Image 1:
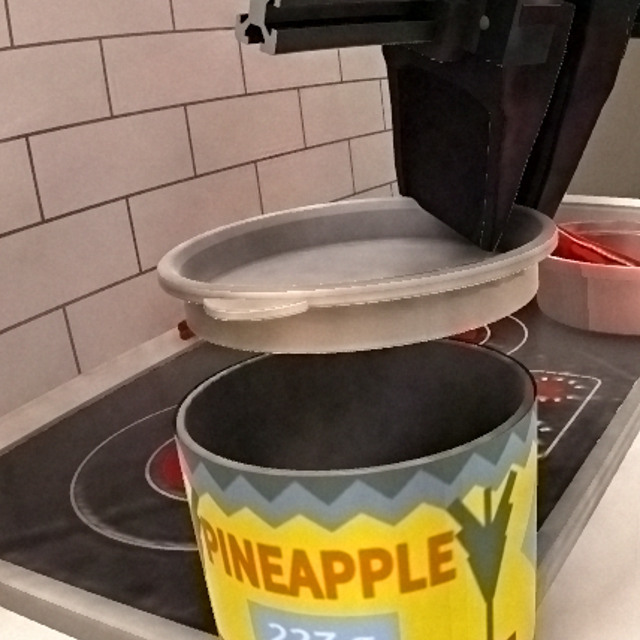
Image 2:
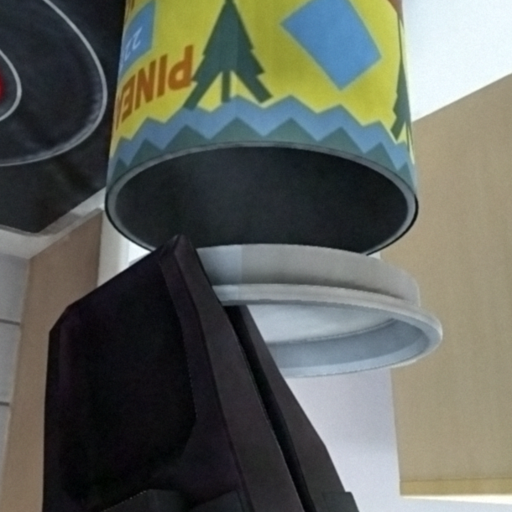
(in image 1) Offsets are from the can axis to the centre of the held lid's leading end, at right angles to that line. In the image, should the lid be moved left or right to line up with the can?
Left
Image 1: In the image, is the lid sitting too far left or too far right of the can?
Right
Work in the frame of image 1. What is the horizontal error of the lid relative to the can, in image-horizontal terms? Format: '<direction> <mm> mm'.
right 3 mm
